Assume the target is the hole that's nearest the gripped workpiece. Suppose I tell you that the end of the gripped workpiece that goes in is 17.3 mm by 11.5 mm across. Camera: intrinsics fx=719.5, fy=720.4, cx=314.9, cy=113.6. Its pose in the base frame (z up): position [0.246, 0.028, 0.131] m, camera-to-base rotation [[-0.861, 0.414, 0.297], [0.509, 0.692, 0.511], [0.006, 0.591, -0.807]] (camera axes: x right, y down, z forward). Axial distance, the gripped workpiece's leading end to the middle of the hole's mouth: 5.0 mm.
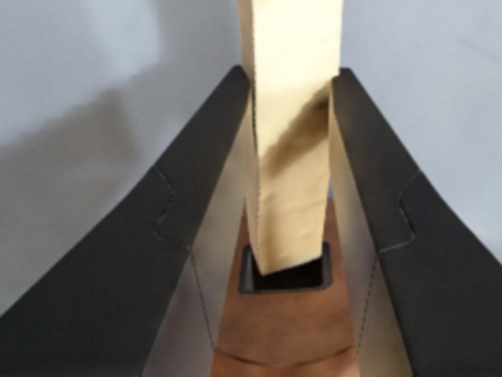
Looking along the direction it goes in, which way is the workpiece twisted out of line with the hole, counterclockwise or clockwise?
It's twisted 18° counterclockwise out of line.

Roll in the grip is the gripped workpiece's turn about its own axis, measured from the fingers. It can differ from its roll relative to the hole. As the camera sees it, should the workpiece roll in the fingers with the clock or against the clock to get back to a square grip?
with the clock

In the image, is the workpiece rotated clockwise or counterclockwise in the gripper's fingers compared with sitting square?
counterclockwise

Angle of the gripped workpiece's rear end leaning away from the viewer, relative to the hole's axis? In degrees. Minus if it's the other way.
-9

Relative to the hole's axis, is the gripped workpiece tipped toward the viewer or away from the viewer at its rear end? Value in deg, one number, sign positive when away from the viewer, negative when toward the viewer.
-9

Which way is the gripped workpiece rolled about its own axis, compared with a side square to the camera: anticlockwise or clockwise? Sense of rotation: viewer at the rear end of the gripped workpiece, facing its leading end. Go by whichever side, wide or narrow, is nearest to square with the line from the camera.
Anticlockwise

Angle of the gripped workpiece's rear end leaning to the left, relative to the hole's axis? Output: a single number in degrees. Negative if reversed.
-1

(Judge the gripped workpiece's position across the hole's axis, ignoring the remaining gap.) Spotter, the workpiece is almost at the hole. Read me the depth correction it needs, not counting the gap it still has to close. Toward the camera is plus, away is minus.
+1 mm

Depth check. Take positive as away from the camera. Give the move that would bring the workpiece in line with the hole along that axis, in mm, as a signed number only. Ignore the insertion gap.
-1

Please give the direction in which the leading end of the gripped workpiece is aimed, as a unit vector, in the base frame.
[0.52, 0.84, -0.15]

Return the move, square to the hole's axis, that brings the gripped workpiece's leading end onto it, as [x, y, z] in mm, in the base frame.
[0.0, 0.0, 0.8]

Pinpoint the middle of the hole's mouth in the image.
(285, 267)

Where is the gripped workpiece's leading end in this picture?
(284, 250)

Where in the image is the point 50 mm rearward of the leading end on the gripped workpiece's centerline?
(283, 105)

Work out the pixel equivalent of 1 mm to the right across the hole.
4.0

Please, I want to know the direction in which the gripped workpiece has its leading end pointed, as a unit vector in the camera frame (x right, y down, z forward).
[-0.03, 0.71, 0.70]

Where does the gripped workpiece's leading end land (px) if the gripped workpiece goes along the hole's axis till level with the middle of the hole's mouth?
(285, 264)
